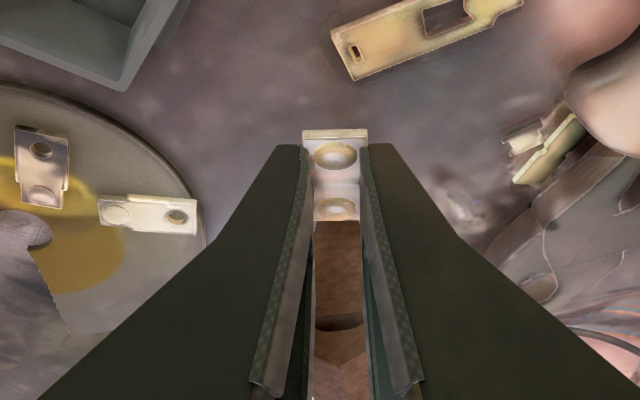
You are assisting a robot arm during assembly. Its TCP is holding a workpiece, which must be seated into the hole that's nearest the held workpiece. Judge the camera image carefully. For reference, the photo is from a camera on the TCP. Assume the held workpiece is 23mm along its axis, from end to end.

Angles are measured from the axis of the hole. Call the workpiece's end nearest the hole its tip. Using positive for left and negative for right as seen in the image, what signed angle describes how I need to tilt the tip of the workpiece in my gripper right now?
-6°
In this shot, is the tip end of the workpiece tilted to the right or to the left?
It's tilted to the left.
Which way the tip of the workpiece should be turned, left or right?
It should be turned to the right.
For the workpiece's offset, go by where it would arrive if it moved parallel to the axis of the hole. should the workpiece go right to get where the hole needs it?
no
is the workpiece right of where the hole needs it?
yes
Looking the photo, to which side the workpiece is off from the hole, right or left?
Right
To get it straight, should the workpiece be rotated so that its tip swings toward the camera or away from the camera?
Toward the camera
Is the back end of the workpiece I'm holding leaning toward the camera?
Yes.
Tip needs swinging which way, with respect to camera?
Toward the camera.
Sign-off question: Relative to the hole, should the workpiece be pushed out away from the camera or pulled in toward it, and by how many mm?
In toward the camera, 3 mm
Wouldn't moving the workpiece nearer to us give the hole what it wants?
Yes
